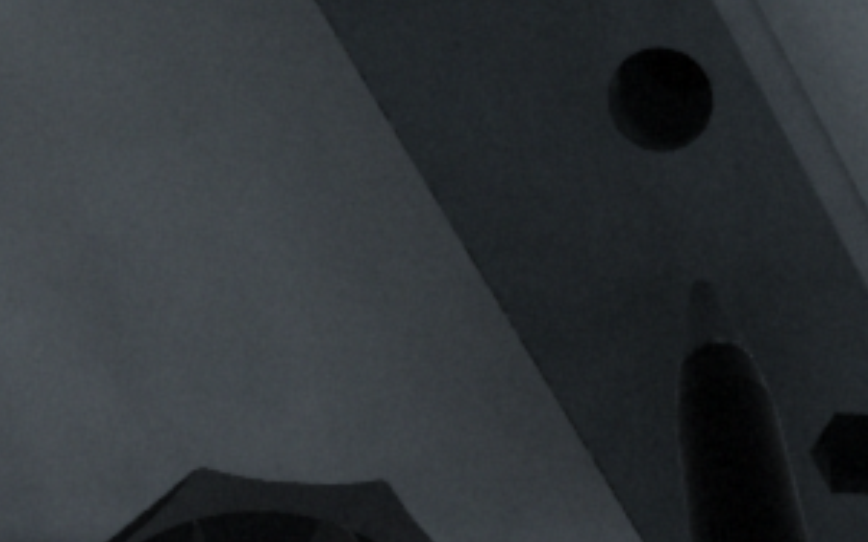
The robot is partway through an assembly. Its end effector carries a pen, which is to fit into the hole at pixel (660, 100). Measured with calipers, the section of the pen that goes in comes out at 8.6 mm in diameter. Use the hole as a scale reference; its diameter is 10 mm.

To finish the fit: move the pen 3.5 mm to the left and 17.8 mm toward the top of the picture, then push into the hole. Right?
Not yet. Tilt the pen's tail end 7° to the left and 9° toward the top of the picture, pivoting on its leading end. Then make that move, and guide it straight in.
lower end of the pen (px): (701, 290)
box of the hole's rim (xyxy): [607, 47, 712, 151]
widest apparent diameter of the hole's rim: 107 px
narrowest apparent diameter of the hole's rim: 102 px
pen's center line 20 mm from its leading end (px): (718, 379)
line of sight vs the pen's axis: 23°
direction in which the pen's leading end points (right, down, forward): [-0.18, -0.42, 0.89]
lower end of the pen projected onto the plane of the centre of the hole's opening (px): (703, 280)
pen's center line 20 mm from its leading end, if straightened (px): (689, 348)
